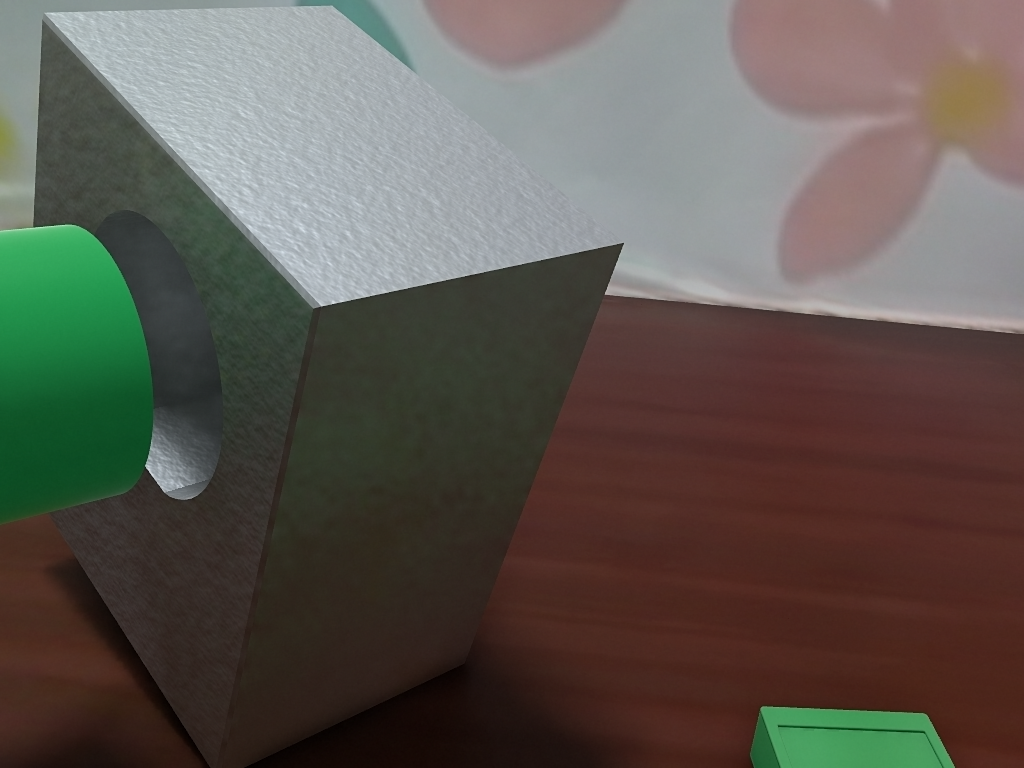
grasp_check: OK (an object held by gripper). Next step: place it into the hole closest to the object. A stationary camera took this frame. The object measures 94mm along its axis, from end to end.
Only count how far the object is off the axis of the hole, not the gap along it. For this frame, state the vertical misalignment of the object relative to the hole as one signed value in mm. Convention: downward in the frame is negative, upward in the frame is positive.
+1 mm
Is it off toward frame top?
Yes
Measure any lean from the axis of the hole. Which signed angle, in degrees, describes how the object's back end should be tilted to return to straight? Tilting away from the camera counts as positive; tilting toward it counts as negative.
+2°
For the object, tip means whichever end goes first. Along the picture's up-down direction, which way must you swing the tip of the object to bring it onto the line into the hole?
Upward
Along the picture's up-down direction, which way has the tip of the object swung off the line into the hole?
Downward
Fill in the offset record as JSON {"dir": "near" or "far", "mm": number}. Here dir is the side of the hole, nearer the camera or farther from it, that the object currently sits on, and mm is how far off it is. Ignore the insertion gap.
{"dir": "near", "mm": 1}
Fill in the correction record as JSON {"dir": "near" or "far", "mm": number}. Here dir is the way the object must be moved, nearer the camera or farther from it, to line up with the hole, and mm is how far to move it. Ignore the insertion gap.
{"dir": "far", "mm": 1}
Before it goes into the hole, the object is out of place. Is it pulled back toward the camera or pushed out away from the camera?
Pulled back
